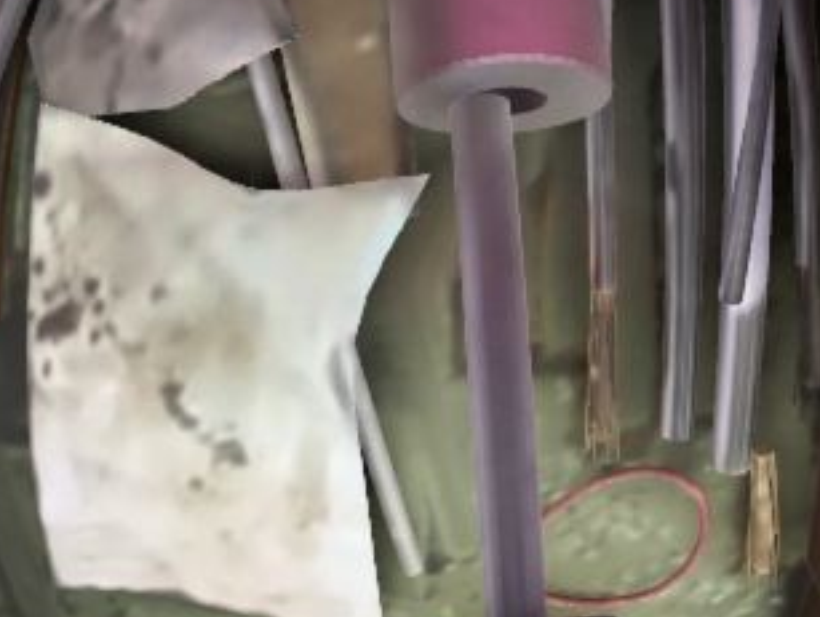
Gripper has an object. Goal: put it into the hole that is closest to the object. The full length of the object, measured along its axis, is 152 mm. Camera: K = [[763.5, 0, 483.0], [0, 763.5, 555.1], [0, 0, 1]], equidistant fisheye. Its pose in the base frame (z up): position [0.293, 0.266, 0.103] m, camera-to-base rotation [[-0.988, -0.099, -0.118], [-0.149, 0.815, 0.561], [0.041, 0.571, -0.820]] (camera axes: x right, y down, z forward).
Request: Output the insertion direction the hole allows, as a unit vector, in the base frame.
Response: [0.20, -0.91, -0.36]
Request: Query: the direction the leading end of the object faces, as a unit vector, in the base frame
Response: [0.20, -0.90, -0.38]
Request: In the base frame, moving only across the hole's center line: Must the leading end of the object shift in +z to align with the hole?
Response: No
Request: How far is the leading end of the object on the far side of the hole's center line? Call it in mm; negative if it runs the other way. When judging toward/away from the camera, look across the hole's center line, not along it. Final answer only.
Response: -2.1
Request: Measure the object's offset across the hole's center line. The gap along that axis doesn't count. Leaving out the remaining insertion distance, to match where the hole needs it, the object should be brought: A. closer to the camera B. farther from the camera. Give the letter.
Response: B
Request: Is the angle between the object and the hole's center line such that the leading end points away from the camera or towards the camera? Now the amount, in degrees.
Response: 1° away
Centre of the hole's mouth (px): (504, 102)
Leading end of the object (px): (479, 104)
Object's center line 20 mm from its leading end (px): (499, 343)
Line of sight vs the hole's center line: 70°
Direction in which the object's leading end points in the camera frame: [-0.08, -0.97, -0.22]
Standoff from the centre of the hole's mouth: 0.8 mm
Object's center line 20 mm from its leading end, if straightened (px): (498, 343)
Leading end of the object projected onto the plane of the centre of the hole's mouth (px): (478, 95)
